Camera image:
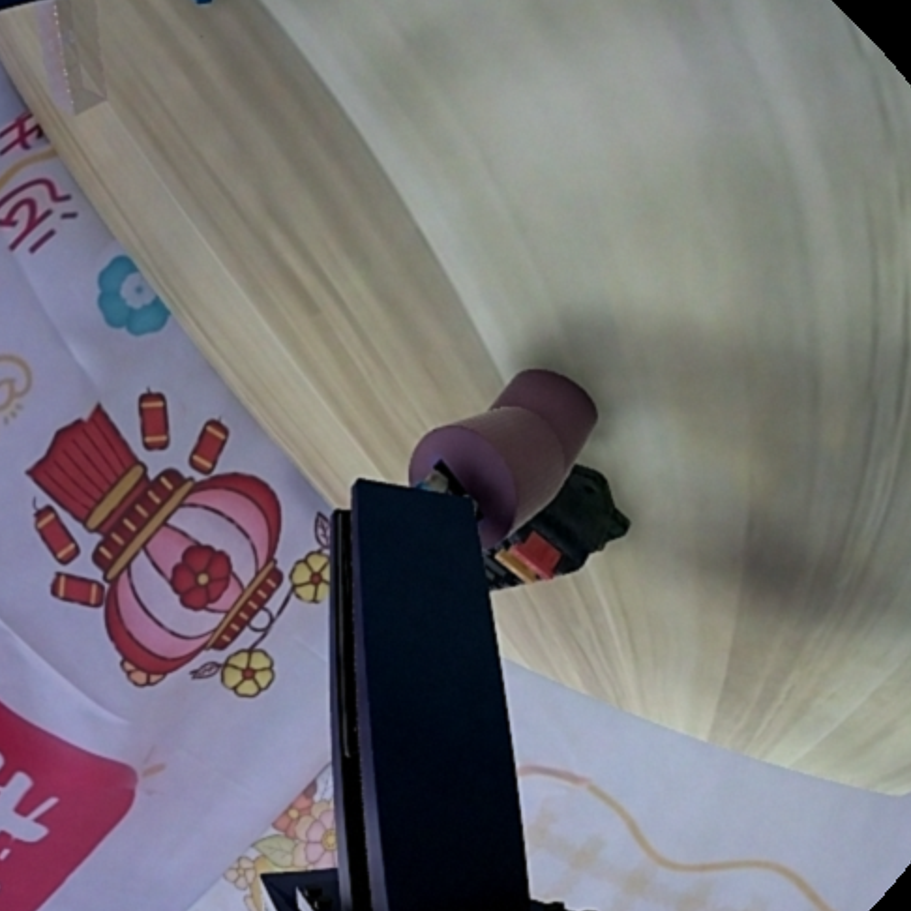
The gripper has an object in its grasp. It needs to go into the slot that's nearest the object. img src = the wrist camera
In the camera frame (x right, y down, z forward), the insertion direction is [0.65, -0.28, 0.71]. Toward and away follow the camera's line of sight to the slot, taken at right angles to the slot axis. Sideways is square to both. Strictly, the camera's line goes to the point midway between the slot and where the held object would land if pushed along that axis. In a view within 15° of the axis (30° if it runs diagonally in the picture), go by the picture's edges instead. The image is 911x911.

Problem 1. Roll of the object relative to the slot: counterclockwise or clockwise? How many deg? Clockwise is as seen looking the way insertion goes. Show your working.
Across its leading end, its midline runs from [434, 469] to [478, 504]
Matched to the slot, that would run from [434, 469] to [478, 504]
So it's rolled about 0°
Final answer: 0°
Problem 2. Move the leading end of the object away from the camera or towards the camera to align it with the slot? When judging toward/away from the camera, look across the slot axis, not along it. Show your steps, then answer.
Leading end at [456, 487], slot at [458, 491]
Gap along the axis ≈ 2.4 mm
Pushed straight in, it lands at [462, 484]
Its miss has a component of 7.2 px towards the camera
Scale that way ≈ 3.08 px/mm
Offset = 7.2 / 3.08 = 2.3 mm
Final answer: Away
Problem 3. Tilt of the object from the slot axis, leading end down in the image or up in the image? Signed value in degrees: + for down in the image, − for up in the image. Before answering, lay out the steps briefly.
Leading end at [456, 487]
10 mm back along its center line: [440, 514]
If it were straight, that would be at [431, 500]
The difference has a component of 16.5 px down in the image
At about 4.38 px/mm, that's 16.5 / 4.38 = 3.8 mm
Its rear end leans asin(3.8 / 10) = 22° that way, so its leading end points up in the image
Final answer: -22
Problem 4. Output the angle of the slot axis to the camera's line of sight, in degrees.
40
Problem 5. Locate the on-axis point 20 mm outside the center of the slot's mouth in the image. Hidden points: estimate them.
[405, 519]
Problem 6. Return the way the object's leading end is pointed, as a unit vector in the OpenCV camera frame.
[0.46, -0.61, 0.65]
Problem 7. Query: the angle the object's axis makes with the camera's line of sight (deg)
47
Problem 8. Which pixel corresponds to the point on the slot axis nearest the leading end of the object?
[452, 494]
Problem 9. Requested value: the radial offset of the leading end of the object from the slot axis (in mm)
2.6
